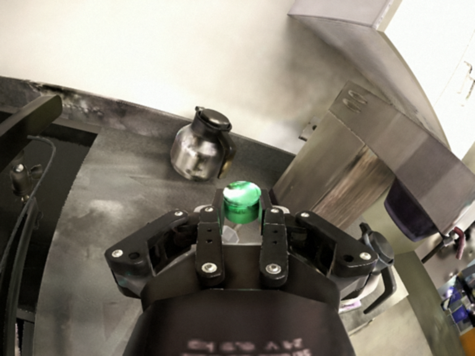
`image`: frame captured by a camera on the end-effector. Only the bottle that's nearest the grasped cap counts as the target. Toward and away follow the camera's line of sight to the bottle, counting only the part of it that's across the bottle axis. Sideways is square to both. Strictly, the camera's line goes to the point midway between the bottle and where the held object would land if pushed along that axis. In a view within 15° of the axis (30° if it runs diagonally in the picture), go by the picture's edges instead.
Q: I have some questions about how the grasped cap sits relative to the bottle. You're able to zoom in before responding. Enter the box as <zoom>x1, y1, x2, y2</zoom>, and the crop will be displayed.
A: <zoom>180, 160, 280, 260</zoom>
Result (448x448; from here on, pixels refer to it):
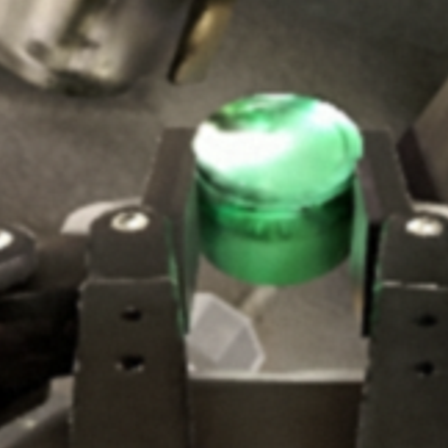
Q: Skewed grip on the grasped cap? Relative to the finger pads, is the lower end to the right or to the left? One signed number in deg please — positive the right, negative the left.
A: 0
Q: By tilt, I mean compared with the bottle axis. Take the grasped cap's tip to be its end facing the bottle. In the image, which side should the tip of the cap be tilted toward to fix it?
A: Left
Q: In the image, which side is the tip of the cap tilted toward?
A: Right
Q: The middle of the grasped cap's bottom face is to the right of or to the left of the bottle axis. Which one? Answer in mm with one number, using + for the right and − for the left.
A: -3
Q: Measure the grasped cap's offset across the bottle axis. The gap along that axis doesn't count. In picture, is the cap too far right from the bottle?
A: No
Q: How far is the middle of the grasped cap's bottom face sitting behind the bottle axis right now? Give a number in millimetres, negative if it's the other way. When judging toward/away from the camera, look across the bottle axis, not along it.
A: 4
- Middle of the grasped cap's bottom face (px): (275, 227)
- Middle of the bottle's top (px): (209, 339)
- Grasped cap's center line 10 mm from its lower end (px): (276, 186)
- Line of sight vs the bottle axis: 44°
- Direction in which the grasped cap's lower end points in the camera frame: [0.01, 0.82, 0.57]
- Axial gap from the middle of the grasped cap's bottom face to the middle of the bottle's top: 31 mm
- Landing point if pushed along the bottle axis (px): (206, 321)
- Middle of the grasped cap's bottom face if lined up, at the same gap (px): (279, 245)
